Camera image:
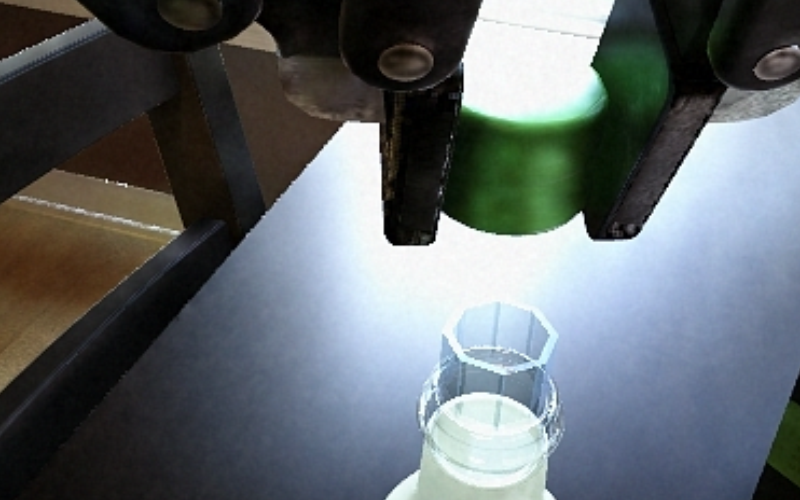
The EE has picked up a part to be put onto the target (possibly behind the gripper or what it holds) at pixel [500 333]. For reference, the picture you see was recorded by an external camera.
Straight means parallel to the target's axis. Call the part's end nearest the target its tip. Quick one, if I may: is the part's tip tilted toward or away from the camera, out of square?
Away

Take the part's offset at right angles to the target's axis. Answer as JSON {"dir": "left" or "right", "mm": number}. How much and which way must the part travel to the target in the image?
{"dir": "right", "mm": 2}

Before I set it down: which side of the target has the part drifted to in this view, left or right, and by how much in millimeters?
Left, 2 millimeters

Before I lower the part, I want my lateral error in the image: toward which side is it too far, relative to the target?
The left.

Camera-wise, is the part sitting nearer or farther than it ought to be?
nearer
